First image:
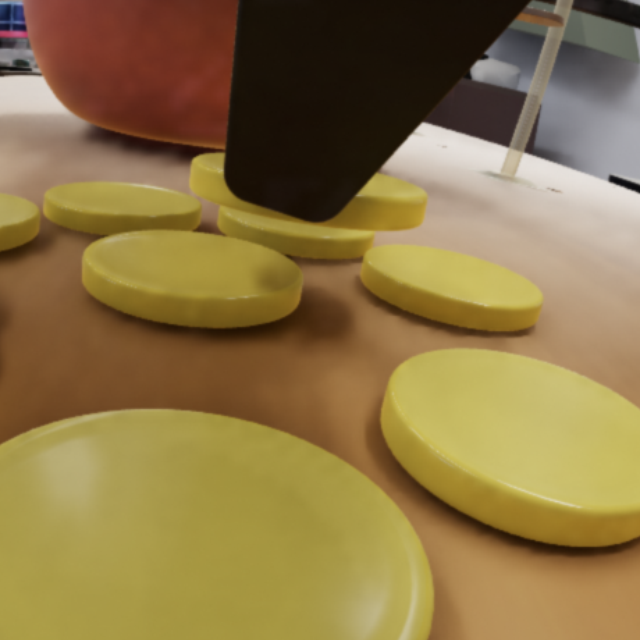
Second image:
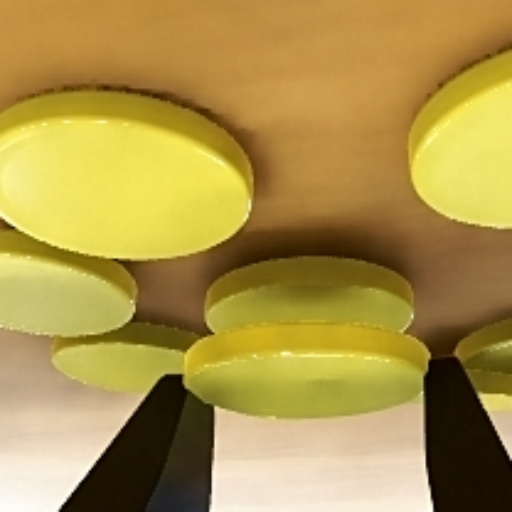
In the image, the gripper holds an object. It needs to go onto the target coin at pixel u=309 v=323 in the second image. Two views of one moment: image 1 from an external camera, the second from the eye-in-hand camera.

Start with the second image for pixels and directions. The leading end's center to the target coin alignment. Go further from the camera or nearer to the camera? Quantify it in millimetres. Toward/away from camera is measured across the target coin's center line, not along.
13.1 mm further

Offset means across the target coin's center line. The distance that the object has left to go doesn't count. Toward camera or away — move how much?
13.1 mm away from the camera.
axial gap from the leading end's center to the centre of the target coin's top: 9.7 mm
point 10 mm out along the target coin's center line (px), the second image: x=310, y=393

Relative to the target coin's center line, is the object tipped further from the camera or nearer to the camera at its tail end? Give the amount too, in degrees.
0°
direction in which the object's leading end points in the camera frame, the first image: [-0.12, 0.93, 0.34]
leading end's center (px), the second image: x=307, y=361
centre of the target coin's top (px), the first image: x=194, y=258
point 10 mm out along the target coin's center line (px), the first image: x=202, y=181
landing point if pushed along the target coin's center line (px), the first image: x=294, y=277
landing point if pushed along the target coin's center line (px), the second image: x=306, y=286
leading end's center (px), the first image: x=306, y=201
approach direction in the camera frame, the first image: [-0.12, 0.93, 0.36]

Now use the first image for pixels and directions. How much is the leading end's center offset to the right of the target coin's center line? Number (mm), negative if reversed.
+12.9

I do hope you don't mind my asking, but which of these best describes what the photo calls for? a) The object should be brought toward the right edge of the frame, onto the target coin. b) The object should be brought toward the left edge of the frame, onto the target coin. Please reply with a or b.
b
